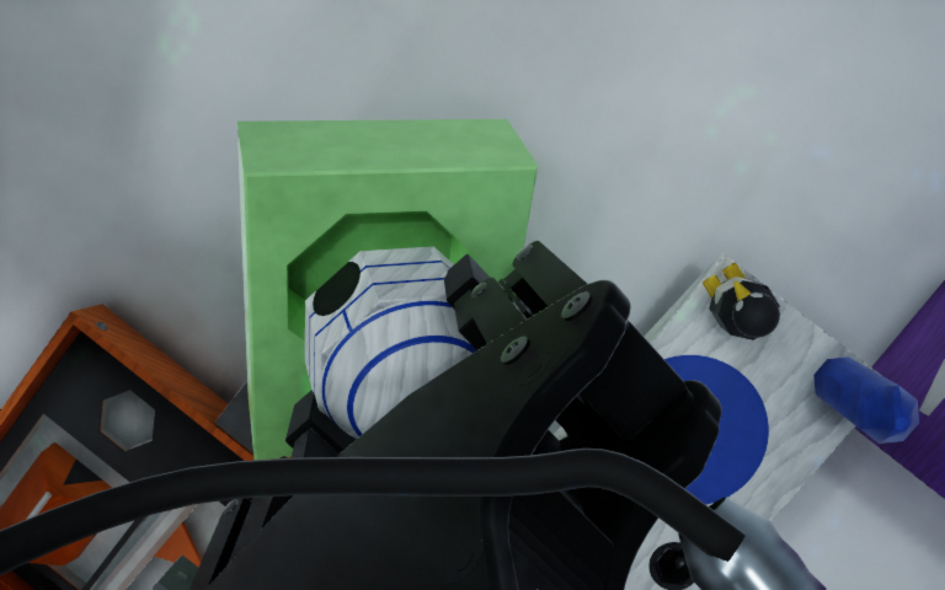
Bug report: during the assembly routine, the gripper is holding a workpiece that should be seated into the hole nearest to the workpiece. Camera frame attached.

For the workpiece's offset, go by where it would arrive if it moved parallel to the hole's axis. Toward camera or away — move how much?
2 mm toward the camera.
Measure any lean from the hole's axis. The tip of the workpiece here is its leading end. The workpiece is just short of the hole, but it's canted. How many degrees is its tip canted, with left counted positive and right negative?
+3°
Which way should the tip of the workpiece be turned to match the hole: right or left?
Right
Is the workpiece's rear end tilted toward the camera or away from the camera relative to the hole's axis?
Toward
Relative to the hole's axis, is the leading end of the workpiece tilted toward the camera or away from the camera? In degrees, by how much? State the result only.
Away, 2°
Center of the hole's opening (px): (381, 292)
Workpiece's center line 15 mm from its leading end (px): (408, 364)
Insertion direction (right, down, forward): [-0.26, -0.58, 0.77]
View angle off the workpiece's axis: 38°
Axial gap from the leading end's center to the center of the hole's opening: 9 mm
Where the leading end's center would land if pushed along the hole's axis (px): (384, 298)
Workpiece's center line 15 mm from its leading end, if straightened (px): (405, 367)
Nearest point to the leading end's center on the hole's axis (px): (388, 316)
